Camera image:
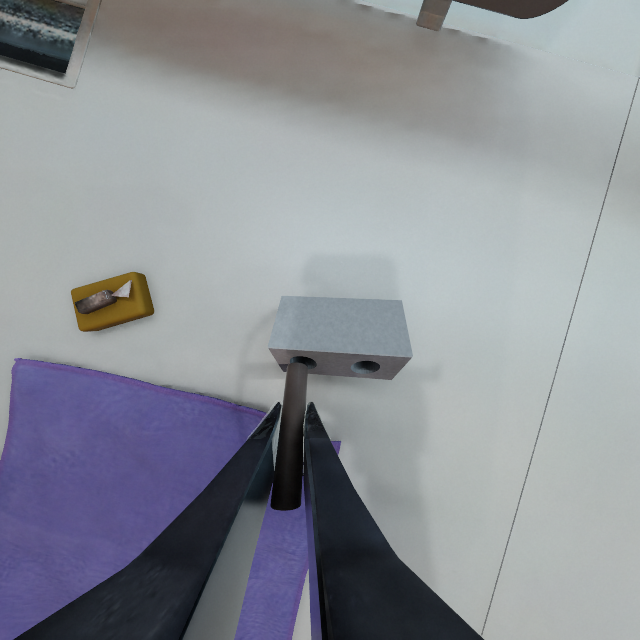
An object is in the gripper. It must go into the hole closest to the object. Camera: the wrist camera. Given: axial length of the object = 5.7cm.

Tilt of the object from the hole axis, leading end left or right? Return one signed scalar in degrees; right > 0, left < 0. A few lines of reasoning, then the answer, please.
Leading end at [297, 367]
50 mm back along its center line: [288, 481]
If it were straight, that would be at [279, 480]
The difference has a component of 9.2 px right
At about 2.36 px/mm, that's 9.2 / 2.36 = 3.9 mm
Its tail end leans asin(3.9 / 50) = 4° that way, so its leading end points left
So: -4
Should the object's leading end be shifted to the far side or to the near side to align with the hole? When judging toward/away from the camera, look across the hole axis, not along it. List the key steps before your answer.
Leading end at [297, 367], hole at [303, 363]
Gap along the axis ≈ 0.8 mm
Pushed straight in, it lands at [297, 366]
Its miss has a component of 3.7 px to the far side
Scale that way ≈ 0.61 px/mm
Offset = 3.7 / 0.61 = 6.1 mm
So: Near side
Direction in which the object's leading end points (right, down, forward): [0.01, -0.81, 0.59]
